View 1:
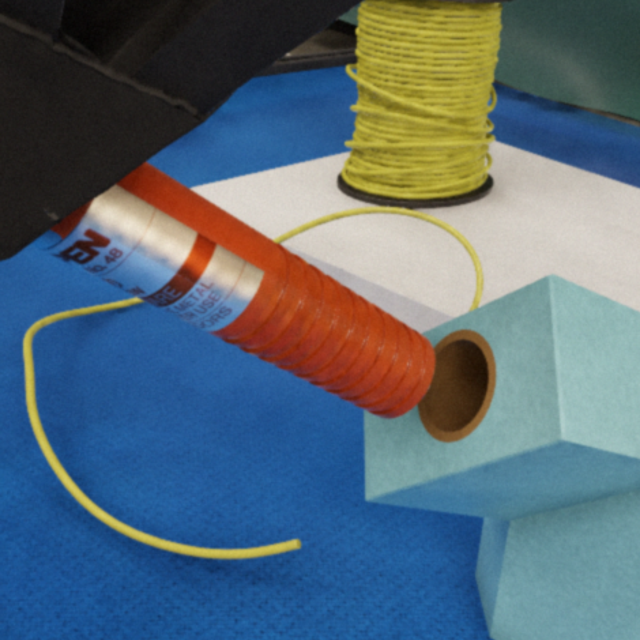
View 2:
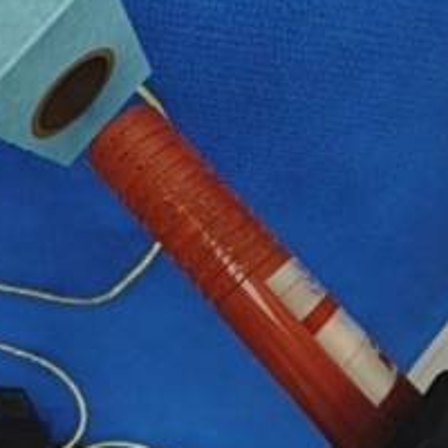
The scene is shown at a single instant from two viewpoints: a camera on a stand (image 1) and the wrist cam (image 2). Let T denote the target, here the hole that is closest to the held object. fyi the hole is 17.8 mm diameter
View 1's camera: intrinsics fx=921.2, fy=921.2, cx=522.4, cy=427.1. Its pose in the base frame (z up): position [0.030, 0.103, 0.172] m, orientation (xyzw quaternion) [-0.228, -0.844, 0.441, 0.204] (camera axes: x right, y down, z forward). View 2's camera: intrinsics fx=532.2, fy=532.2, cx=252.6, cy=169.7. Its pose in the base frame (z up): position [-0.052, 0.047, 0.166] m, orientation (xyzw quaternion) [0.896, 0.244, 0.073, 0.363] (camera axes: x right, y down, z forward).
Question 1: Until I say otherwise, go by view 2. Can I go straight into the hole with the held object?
Not yet. Swing the held object's back end 8° up in the image and 8° away from the camera, pivoting on its leading end. Shift the held object 2 mm towards the camera. Then slide it straight in.
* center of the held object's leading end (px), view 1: (402, 376)
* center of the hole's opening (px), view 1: (455, 385)
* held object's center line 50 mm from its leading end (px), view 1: (165, 244)
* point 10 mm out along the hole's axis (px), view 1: (414, 374)
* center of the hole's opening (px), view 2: (75, 94)
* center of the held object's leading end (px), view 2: (121, 133)
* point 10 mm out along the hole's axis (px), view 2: (115, 128)
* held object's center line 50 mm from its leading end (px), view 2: (301, 335)
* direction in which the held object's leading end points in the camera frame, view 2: [-0.67, -0.72, 0.18]
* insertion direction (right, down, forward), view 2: [-0.77, -0.64, 0.02]
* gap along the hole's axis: 11 mm
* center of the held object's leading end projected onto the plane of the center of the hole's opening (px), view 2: (78, 97)
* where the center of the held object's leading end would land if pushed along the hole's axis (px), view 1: (446, 388)
